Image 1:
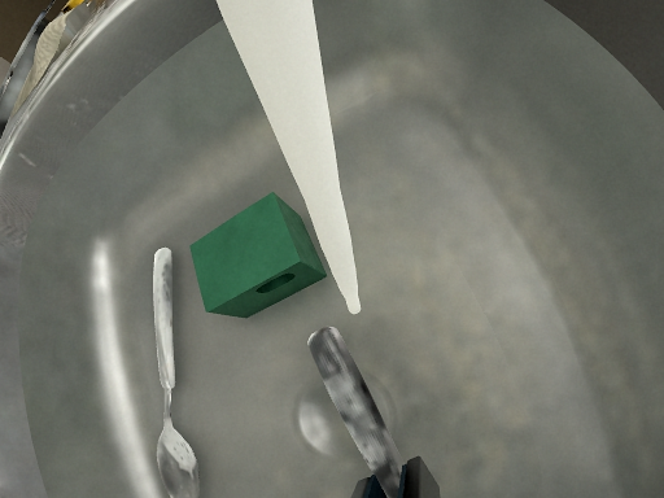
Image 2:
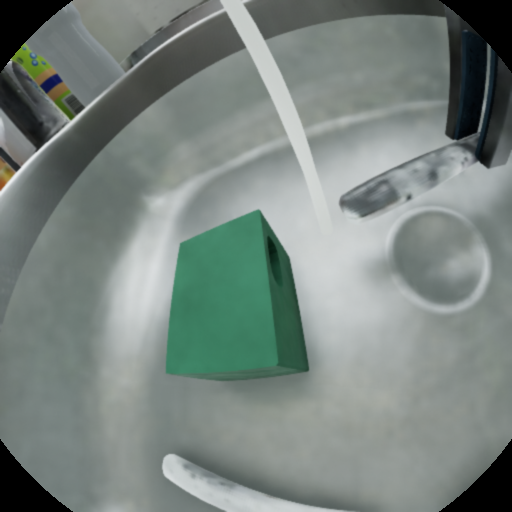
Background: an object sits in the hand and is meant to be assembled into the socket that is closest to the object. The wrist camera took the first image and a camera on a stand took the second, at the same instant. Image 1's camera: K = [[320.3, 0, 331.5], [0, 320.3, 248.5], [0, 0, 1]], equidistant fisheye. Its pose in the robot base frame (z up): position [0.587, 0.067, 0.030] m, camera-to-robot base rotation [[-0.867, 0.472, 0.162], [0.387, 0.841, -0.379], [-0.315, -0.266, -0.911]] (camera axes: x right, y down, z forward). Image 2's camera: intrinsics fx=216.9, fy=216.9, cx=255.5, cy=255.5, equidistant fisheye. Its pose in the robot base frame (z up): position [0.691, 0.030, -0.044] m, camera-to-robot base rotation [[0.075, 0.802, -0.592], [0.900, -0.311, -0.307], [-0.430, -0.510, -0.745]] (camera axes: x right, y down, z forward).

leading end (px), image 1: [319, 330]
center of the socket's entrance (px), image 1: [275, 283]
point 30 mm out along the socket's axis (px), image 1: [297, 339]
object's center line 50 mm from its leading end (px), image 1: [368, 430]
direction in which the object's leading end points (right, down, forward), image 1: [-0.42, -0.77, 0.48]
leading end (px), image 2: [343, 212]
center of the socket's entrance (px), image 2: [275, 261]
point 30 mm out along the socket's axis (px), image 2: [352, 235]
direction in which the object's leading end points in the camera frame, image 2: [-0.85, 0.42, 0.33]
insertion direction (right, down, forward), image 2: [-0.90, 0.31, 0.31]
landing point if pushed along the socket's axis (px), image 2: [271, 237]
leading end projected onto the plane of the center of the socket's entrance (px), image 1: [296, 272]
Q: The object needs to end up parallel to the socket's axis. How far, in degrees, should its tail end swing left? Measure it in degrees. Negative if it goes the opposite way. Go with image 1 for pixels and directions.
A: +2
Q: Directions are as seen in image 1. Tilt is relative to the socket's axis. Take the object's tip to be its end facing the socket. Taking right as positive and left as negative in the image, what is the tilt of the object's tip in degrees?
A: -2°
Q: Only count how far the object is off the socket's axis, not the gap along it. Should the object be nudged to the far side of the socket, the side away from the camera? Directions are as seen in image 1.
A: Yes
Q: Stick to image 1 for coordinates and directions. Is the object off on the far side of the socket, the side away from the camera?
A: No
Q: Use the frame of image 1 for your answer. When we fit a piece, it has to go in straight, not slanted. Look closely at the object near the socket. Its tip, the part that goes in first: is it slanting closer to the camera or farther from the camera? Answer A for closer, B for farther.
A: B
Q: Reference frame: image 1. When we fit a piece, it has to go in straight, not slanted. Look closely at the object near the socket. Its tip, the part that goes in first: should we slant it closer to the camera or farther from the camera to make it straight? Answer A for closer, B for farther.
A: A
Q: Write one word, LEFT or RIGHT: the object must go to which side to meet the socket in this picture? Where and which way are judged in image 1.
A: LEFT
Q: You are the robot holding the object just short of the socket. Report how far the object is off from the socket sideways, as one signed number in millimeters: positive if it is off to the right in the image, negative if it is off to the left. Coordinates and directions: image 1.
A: +11.2 mm
